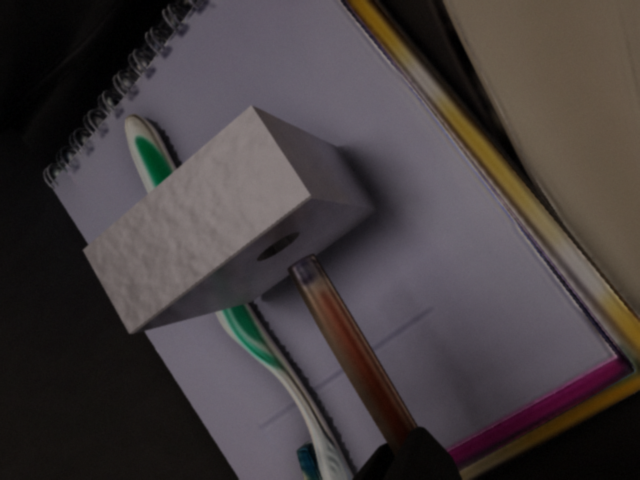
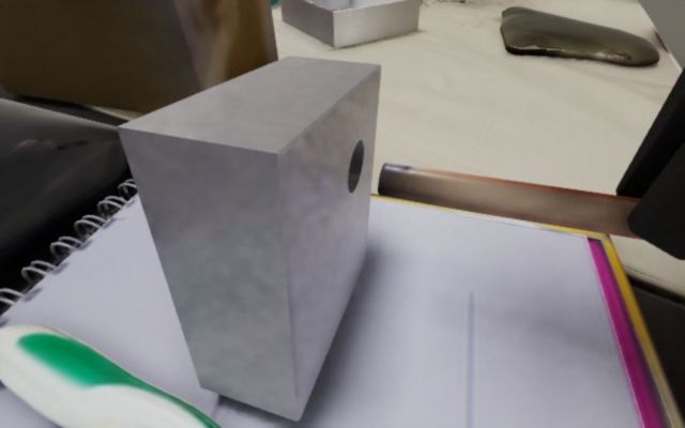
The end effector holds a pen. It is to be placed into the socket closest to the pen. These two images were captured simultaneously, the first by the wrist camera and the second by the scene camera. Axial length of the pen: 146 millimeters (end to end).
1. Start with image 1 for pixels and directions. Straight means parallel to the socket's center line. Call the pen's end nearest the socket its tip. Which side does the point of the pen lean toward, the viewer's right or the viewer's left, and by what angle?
The viewer's right, 2°
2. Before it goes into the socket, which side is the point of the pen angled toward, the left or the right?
It's angled toward the right.
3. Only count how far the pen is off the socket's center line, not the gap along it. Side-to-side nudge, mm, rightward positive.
-3.1 mm
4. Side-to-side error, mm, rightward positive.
3.1 mm
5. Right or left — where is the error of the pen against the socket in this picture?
Right
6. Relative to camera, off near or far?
Far
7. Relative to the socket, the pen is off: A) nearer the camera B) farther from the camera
B
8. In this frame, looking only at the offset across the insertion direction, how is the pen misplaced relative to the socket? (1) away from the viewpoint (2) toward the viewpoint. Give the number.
1
